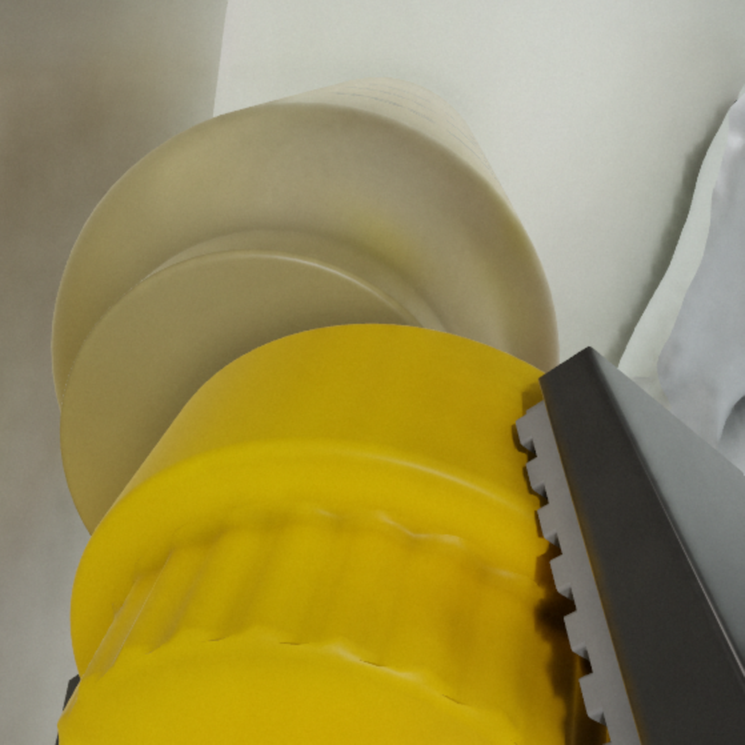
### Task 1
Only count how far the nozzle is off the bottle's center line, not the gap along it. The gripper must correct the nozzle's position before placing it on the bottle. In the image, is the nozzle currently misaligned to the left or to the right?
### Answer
To the right
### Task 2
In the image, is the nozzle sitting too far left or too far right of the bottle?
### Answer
Right
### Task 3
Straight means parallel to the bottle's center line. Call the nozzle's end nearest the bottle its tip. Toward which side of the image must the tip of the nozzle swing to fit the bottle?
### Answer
Left
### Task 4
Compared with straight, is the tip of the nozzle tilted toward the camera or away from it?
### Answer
The tip is tilted 13° toward the camera.
